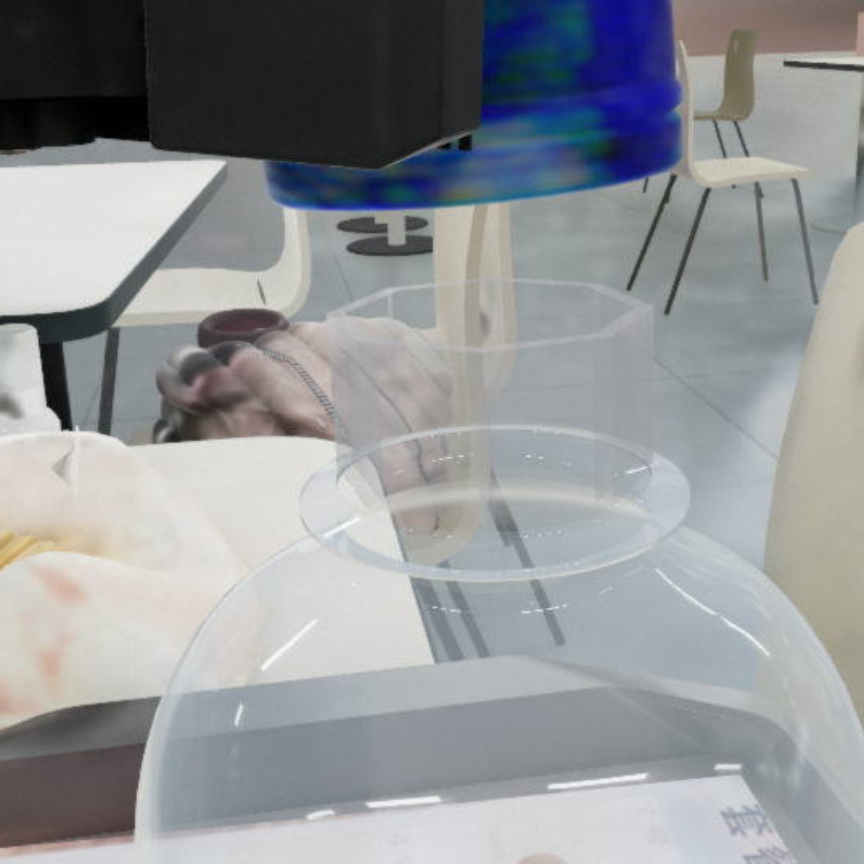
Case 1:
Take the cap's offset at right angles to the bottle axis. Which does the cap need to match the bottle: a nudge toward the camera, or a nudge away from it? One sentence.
It needs a nudge away from the camera.
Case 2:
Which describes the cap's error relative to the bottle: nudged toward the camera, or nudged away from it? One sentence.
It's nudged toward the camera.
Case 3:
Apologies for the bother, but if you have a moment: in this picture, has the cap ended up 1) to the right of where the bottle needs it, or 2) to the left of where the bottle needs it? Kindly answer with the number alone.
2
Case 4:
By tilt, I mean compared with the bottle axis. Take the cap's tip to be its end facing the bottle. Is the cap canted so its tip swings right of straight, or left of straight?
Right
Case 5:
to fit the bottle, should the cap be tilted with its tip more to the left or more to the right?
left
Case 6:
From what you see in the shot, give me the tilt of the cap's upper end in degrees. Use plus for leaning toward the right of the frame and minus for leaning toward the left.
-3°
